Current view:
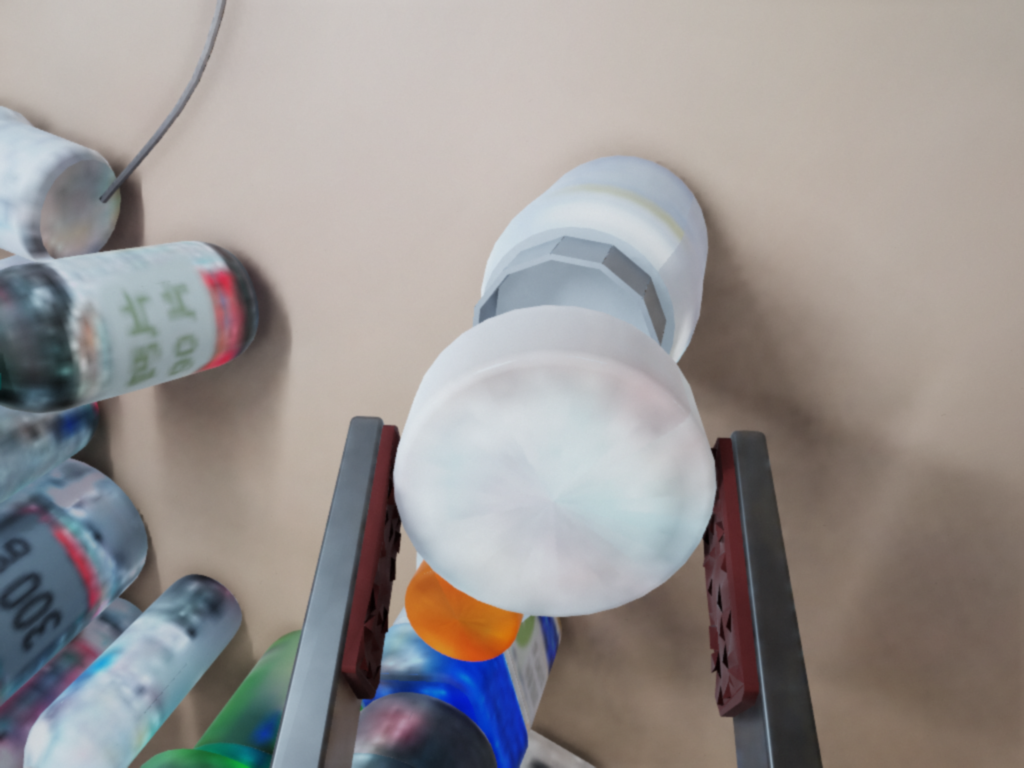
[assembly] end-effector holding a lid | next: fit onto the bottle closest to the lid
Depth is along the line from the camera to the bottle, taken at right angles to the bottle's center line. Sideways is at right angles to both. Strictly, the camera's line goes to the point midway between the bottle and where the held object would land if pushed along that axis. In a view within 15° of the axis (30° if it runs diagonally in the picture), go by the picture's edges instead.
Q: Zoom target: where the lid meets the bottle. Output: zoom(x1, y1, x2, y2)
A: zoom(280, 90, 830, 640)
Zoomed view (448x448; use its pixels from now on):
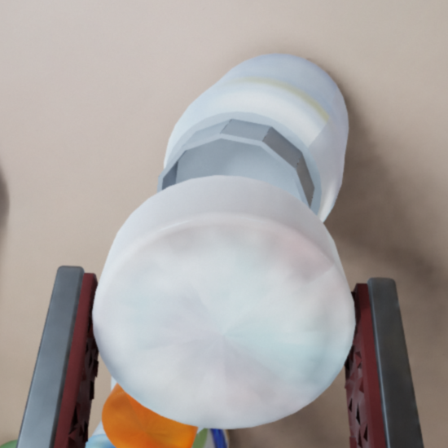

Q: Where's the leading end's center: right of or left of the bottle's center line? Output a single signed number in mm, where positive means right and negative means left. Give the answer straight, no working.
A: 6.4

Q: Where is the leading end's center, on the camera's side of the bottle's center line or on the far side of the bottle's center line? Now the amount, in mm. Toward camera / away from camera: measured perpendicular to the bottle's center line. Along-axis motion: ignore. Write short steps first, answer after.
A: Leading end at (222, 280), bottle at (229, 210)
Gap along the axis ≈ 45.0 mm
Pushed straight on, it lands at (256, 206)
Its miss has a component of 16.1 px towards the camera
Scale that way ≈ 3.2 px/mm
Offset = 16.1 / 3.2 = 5.0 mm
So: Camera's side, 5.0 mm

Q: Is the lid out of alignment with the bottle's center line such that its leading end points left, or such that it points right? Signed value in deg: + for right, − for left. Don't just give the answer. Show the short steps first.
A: Leading end at (222, 280)
10 mm back along its center line: (222, 306)
If it were straight, that would be at (212, 303)
The difference has a component of 10.2 px right
At about 4.82 px/mm, that's 10.2 / 4.82 = 2.1 mm
Its tail end leans asin(2.1 / 10) = 12° that way, so its leading end points left
So: -12
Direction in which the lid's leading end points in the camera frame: [0.05, -0.47, 0.88]
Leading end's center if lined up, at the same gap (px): (188, 285)
